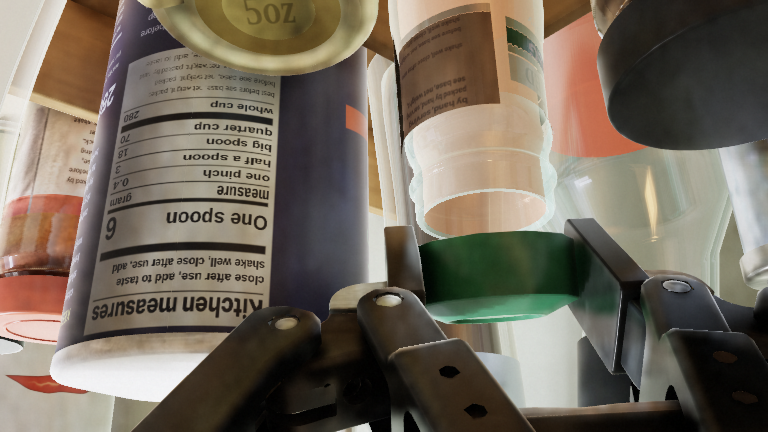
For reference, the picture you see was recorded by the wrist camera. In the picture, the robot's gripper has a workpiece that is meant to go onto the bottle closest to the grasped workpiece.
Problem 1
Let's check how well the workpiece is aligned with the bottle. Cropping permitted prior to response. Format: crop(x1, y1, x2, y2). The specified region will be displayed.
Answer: crop(300, 132, 600, 432)
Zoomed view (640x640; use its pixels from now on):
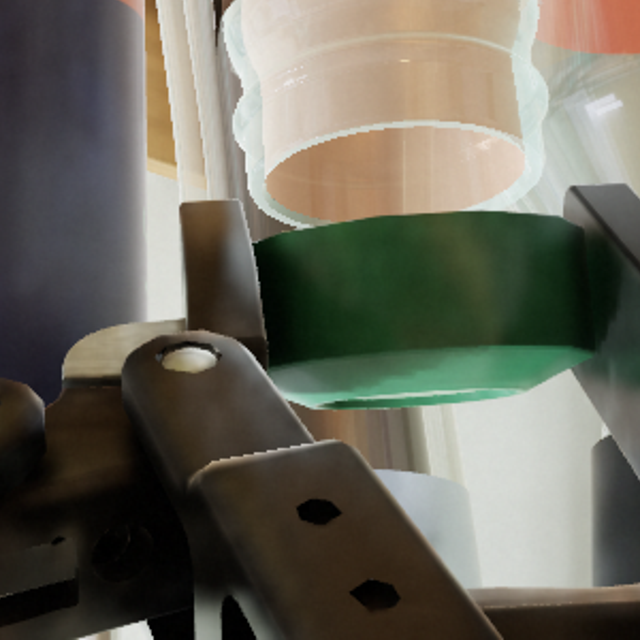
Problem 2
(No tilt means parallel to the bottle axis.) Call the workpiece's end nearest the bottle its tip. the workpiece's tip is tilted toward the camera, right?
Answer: yes
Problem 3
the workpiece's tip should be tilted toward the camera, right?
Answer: no
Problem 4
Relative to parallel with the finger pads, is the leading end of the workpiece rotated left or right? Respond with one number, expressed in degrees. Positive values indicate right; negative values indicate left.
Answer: -1
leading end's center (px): (401, 247)
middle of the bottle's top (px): (394, 184)
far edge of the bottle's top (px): (399, 236)
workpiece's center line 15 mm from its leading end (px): (414, 377)
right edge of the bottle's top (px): (546, 170)
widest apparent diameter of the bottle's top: 299 px
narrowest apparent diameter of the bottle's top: 114 px
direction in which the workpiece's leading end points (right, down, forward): [-0.06, -0.97, 0.23]
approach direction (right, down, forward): [-0.02, -0.92, 0.40]
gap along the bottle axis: 7.9 mm
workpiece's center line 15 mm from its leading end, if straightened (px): (413, 373)
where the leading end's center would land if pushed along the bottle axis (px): (396, 185)
